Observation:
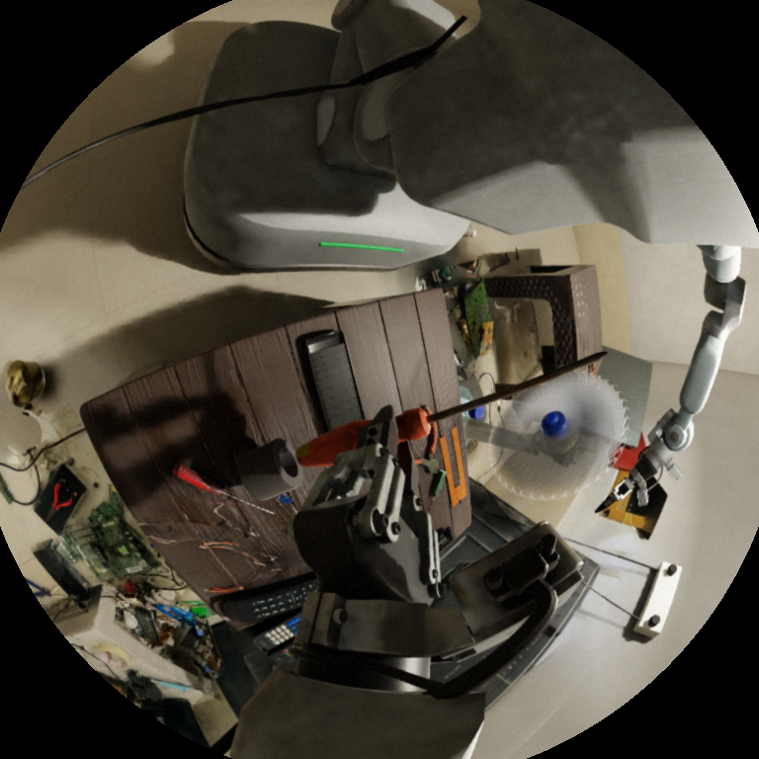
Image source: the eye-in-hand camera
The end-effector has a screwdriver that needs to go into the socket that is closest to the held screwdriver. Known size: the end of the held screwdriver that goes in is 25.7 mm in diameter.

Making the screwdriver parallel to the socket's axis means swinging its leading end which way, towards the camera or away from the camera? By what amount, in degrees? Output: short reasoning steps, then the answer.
If it were straight, the screwdriver would be seen about 65° from end-on
It's seen about 54° from end-on
Its rear end leans 65 - 54 = 11° towards the camera, so its leading end points away from the camera
=> 11° towards
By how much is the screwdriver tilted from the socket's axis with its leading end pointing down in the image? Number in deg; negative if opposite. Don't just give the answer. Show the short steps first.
Leading end at (299, 457)
50 mm back along its center line: (351, 443)
If it were straight, that would be at (352, 433)
The difference has a component of 8.1 px down in the image
At about 1.3 px/mm, that's 8.1 / 1.3 = 6.2 mm
Its rear end leans asin(6.2 / 50) = 7° that way, so its leading end points up in the image
=> -7
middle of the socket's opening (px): (288, 462)
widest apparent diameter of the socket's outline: 32 px
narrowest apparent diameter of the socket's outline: 14 px
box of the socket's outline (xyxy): [279, 447, 298, 477]
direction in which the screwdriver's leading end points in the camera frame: [-0.90, 0.34, 0.27]
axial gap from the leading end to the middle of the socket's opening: 12.1 mm
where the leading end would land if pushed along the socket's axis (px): (287, 462)
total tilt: 14°
